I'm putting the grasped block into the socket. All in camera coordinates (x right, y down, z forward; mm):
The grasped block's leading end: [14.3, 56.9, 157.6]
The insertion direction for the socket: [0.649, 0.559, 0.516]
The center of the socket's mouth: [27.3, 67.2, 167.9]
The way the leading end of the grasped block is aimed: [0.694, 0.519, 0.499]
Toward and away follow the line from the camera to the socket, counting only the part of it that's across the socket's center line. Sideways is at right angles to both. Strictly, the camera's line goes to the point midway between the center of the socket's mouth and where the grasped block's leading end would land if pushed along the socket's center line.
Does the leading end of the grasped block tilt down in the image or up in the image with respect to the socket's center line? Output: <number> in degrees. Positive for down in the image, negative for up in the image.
-3
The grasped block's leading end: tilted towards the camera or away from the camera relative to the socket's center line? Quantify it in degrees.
Towards, 2°
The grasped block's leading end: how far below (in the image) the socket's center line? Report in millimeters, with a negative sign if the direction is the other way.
0.7
